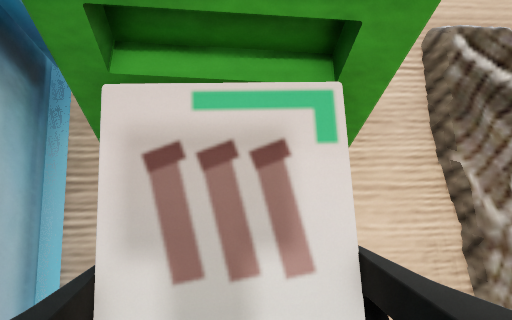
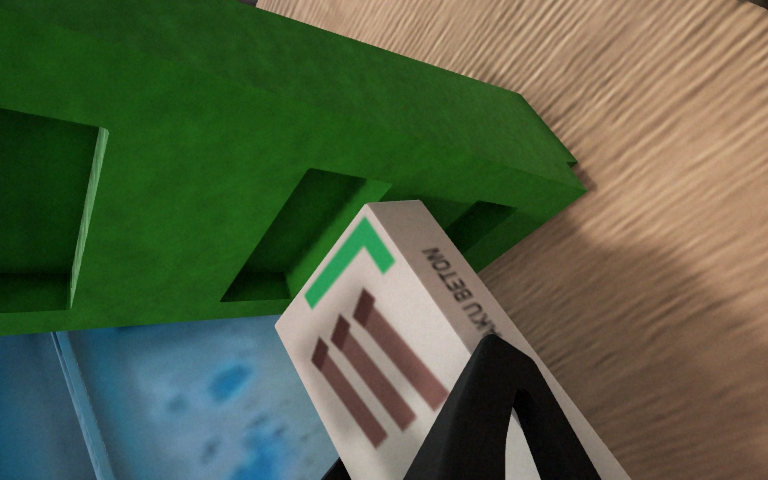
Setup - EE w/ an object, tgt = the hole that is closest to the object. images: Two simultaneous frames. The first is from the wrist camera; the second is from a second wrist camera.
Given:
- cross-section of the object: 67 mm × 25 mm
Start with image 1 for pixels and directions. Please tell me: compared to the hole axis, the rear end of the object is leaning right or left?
right
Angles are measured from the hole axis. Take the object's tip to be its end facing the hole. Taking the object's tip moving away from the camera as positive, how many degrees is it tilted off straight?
-11°
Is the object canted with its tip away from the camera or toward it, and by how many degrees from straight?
Tip toward the camera, 11°
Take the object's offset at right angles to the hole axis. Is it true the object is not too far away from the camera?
No
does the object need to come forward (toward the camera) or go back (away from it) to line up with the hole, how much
forward, 14.3 mm
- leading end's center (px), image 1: [224, 98]
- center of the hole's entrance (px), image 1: [224, 49]
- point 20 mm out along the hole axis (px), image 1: [222, 110]
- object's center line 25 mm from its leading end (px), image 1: [227, 178]
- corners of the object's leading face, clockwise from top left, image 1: [100, 82], [342, 80], [322, 110], [121, 113]
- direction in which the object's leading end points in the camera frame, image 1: [-0.05, -0.97, 0.23]
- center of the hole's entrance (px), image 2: [298, 248]
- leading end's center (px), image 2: [341, 266]
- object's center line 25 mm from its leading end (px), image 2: [379, 328]
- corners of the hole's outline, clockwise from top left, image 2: [308, 167], [393, 183], [292, 298], [218, 302]
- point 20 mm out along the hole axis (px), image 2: [314, 302]
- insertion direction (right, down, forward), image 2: [-0.34, -0.82, 0.46]
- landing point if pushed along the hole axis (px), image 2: [335, 249]
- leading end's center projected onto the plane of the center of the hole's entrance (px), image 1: [225, 79]
